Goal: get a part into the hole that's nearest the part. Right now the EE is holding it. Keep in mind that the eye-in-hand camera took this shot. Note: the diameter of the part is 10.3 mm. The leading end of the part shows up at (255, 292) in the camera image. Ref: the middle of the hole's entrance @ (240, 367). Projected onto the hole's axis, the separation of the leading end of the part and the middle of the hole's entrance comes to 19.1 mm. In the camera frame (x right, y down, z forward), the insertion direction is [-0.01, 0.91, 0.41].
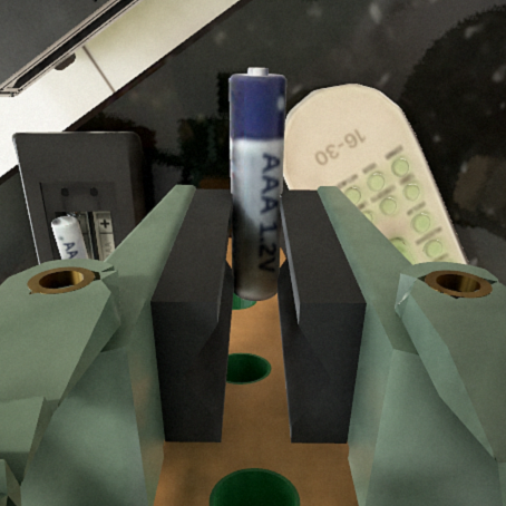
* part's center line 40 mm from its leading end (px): (258, 95)
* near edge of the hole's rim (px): (240, 382)
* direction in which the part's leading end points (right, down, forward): [-0.01, 0.87, 0.49]
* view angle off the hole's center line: 59 degrees
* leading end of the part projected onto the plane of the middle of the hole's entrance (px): (254, 366)

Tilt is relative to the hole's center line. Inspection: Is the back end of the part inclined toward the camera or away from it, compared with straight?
The back end is inclined 5° toward the camera.

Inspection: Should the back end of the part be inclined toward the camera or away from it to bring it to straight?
The back end should be inclined 5° away from the camera.

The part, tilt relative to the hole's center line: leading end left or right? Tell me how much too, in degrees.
0 degrees
